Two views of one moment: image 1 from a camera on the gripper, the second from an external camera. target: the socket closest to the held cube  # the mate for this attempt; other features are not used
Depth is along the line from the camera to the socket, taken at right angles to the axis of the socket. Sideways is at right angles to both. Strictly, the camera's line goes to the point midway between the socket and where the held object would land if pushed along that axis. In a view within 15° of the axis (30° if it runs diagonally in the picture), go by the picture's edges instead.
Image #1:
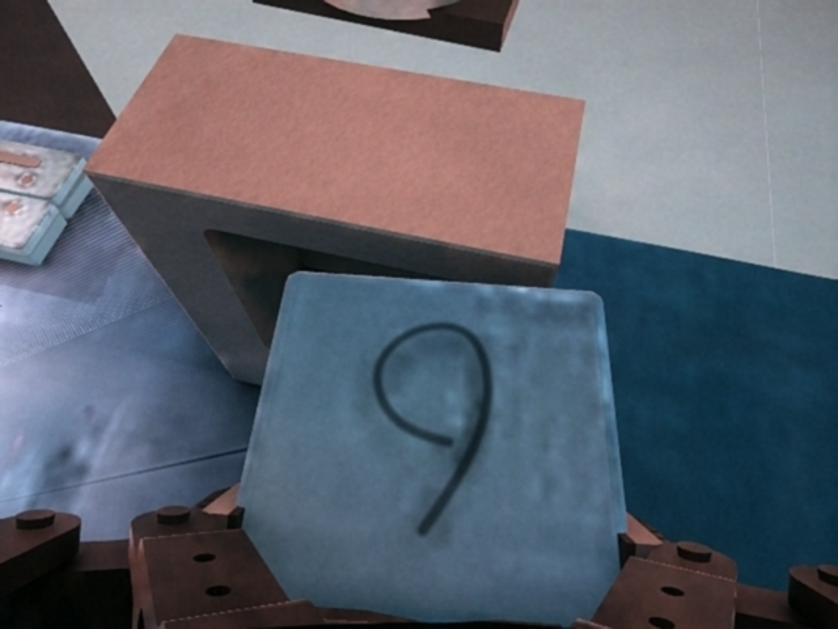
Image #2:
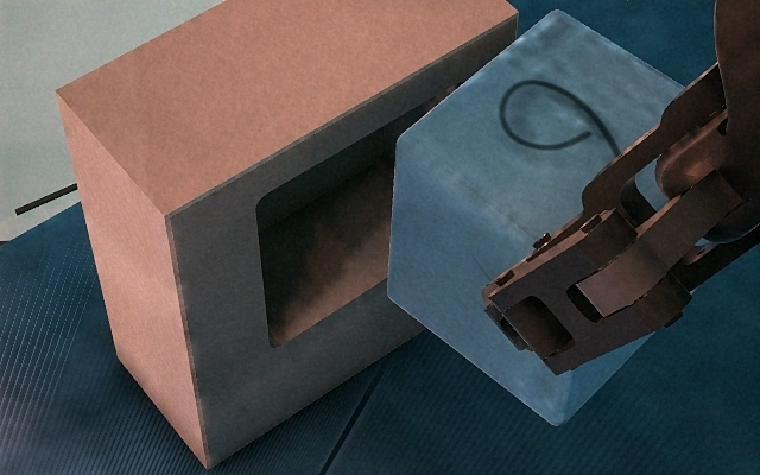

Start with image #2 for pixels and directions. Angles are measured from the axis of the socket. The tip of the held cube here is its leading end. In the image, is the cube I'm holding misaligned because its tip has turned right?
No

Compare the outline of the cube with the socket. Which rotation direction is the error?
Clockwise

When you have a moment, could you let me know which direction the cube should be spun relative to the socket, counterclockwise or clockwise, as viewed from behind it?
Counterclockwise

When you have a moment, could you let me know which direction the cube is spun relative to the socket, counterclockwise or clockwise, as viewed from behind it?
Clockwise

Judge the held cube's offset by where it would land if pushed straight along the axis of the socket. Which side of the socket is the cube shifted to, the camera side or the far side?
The camera side, 1.7 mm.

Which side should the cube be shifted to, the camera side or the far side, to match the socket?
The far side, 1.7 mm.

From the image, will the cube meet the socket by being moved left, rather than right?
Yes

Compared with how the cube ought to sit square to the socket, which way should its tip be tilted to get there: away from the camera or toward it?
Away from the camera

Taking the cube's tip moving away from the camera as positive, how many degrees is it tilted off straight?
-6°

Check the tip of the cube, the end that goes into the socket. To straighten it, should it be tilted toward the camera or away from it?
Away from it
